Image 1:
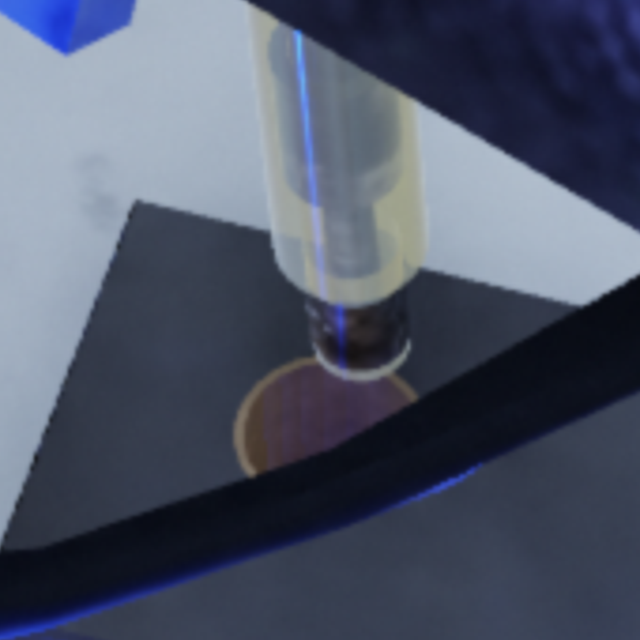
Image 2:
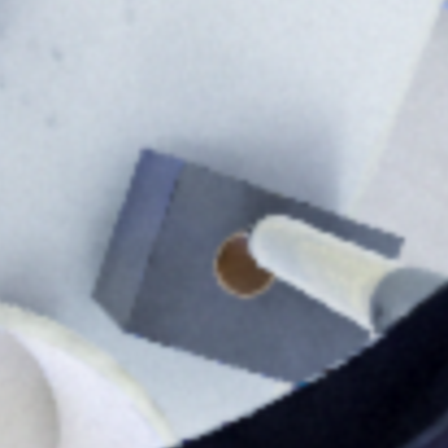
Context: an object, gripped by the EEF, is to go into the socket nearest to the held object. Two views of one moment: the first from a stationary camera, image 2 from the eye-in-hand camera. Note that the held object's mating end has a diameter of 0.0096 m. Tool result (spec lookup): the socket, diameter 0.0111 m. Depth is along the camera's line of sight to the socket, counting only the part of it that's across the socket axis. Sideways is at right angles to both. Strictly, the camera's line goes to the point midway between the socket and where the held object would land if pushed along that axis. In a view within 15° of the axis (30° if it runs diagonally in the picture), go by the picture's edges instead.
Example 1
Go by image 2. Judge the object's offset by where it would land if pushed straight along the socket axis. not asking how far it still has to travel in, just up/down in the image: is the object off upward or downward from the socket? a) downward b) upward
b

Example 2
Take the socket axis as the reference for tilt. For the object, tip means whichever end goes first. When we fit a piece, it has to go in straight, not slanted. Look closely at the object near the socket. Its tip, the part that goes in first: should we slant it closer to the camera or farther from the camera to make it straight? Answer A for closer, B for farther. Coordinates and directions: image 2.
A

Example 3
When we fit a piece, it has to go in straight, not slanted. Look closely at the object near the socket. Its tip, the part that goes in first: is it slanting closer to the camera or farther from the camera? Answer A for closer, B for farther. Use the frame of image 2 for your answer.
B
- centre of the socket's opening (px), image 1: (331, 434)
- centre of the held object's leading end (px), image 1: (362, 342)
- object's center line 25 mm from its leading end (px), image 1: (337, 104)
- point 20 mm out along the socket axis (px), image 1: (326, 249)
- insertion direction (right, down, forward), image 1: [0.01, 0.53, 0.85]
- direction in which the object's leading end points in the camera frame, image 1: [0.06, 0.53, 0.84]
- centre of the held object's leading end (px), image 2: (261, 235)
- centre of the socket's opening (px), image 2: (246, 264)
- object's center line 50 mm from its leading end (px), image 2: (342, 275)
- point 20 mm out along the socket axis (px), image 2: (278, 281)
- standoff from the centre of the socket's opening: 2.0 mm
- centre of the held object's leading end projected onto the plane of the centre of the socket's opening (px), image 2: (258, 233)
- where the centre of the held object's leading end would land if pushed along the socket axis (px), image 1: (362, 360)

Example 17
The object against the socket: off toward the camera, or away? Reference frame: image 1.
away

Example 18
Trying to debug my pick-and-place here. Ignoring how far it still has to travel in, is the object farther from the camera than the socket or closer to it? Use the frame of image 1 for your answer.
Farther
